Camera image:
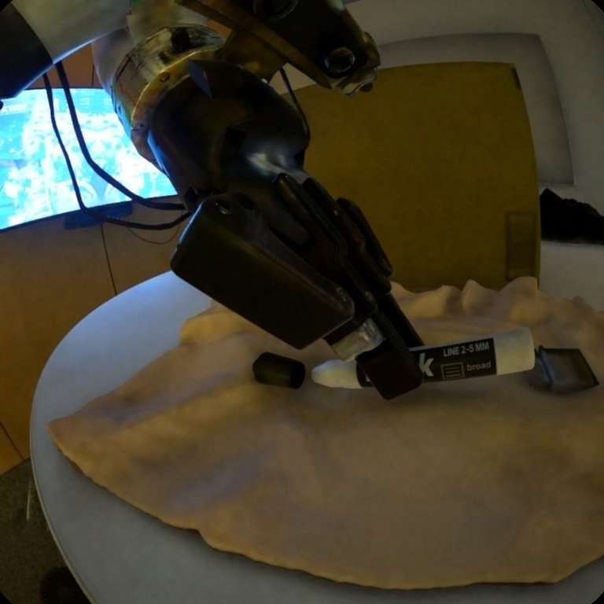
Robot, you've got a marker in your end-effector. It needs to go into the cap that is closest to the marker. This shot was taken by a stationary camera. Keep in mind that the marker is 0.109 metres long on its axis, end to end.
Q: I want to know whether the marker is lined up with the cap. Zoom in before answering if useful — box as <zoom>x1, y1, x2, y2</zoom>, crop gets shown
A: <zoom>280, 330, 390, 440</zoom>
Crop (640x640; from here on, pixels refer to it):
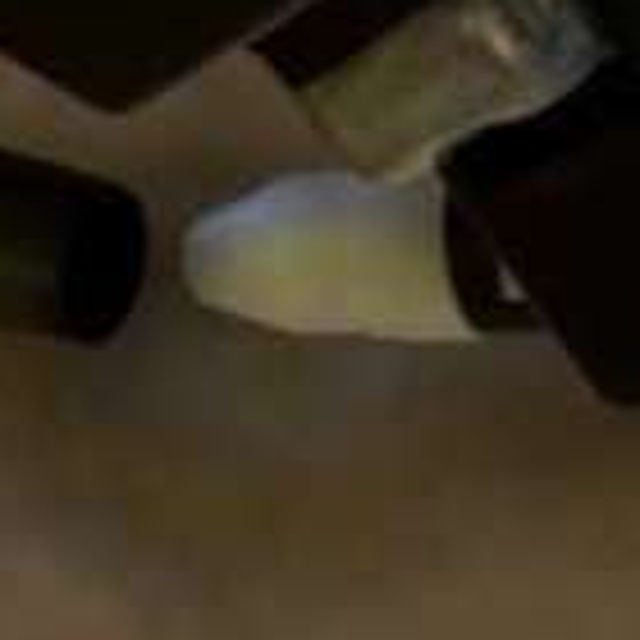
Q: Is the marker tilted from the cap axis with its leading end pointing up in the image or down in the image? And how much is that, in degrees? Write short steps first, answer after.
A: Leading end at (207, 260)
20 mm back along its center line: (396, 247)
If it were straight, that would be at (403, 298)
The difference has a component of 48.7 px up in the image
At about 11.33 px/mm, that's 48.7 / 11.33 = 4.3 mm
Its tail end leans asin(4.3 / 20) = 12° that way, so its leading end points down in the image
Answer: down, 12°
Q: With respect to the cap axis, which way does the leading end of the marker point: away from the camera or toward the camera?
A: away
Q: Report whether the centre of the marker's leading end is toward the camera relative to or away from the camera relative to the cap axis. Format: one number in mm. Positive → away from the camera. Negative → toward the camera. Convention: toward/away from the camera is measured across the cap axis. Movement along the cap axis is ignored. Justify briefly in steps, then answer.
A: Leading end at (207, 260), cap at (104, 266)
Gap along the axis ≈ 6.6 mm
Pushed straight in, it lands at (147, 247)
Its miss has a component of 37.4 px away from the camera
Scale that way ≈ 5.25 px/mm
Offset = 37.4 / 5.25 = 7.1 mm
Answer: 7.1
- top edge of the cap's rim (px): (121, 188)
